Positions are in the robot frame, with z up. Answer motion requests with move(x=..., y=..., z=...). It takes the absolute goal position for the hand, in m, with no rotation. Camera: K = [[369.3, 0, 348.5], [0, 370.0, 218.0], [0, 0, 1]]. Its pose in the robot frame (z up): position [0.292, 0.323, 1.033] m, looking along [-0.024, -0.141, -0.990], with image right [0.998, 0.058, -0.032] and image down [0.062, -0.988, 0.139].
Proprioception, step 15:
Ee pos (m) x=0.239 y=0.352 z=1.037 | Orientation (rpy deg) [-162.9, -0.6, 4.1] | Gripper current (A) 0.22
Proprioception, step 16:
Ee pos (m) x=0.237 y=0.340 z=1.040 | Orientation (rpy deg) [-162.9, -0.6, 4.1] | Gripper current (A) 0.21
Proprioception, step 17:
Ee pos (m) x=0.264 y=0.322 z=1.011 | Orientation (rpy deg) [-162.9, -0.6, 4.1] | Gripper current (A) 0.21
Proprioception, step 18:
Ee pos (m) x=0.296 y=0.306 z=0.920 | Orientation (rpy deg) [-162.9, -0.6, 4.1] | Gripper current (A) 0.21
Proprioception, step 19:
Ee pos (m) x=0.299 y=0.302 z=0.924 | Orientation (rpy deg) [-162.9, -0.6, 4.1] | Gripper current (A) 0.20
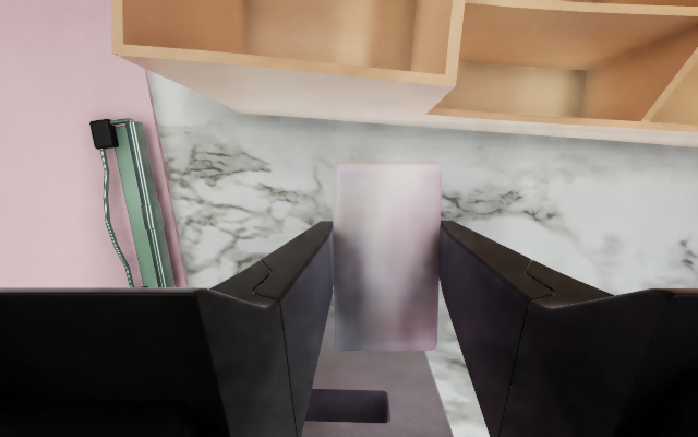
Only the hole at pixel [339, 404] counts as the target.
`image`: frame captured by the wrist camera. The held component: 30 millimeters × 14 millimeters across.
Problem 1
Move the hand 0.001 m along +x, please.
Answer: move(x=0.300, y=0.302, z=0.924)

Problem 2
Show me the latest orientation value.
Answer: [-162.9, -0.6, 4.1]
